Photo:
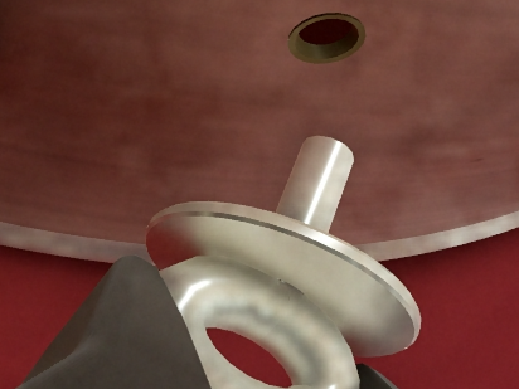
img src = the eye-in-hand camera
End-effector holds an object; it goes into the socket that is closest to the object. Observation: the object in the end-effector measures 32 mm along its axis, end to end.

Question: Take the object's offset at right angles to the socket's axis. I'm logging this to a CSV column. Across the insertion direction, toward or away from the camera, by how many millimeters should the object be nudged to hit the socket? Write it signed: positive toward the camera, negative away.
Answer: 7
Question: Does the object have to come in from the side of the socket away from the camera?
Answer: Yes
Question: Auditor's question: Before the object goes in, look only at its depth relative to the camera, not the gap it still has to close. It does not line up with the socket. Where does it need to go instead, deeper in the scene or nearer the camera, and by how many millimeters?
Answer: Nearer the camera, 7 mm
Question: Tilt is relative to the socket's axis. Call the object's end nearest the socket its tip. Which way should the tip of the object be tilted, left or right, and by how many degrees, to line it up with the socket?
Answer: Left, 24 degrees
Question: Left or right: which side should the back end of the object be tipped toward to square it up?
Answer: Right
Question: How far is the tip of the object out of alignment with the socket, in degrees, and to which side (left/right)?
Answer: 24 degrees, right
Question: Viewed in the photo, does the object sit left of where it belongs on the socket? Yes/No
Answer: Yes
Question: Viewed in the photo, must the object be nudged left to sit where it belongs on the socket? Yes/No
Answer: No
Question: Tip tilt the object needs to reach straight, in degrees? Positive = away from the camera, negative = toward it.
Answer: -6°
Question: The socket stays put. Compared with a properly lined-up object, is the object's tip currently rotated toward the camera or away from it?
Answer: The tip is rotated 6° away from the camera.
